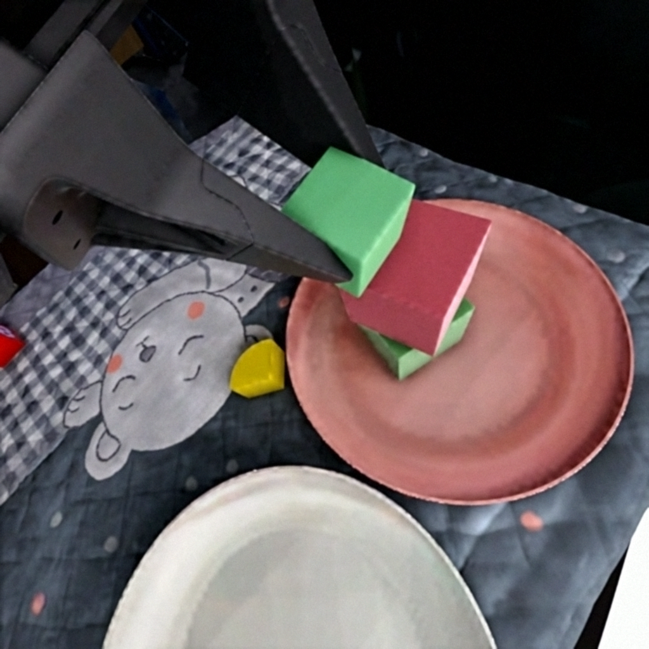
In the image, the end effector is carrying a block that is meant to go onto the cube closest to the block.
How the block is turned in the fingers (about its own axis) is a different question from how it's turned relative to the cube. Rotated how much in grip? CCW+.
-10°

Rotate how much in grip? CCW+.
+10°
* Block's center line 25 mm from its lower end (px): [346, 206]

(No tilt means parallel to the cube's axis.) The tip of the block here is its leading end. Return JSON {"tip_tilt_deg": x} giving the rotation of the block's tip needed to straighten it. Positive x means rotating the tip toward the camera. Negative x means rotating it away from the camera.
{"tip_tilt_deg": 8}

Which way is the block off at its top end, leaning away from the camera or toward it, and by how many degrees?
Toward the camera, 8°

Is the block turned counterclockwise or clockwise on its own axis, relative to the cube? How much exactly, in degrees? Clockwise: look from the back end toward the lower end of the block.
Clockwise, 4°
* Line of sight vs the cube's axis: 36°
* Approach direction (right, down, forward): [0.21, 0.40, 0.89]
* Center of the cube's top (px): [411, 247]
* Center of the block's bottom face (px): [346, 248]
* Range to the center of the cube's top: 14.8 cm
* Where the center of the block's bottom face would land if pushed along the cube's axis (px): [353, 277]
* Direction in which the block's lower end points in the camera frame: [0.06, 0.27, 0.96]

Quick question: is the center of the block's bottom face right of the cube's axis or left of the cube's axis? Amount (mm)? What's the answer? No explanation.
Left, 25 mm

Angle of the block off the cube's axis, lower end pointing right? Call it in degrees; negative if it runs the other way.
-9

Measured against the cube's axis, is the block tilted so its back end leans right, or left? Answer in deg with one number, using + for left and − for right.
-9

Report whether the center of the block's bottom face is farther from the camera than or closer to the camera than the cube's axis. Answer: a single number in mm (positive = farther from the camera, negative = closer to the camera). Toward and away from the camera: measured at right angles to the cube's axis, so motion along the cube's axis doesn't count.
-12
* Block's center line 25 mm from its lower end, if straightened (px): [333, 198]

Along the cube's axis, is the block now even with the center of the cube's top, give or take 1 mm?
No
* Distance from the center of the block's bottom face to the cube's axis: 28 mm
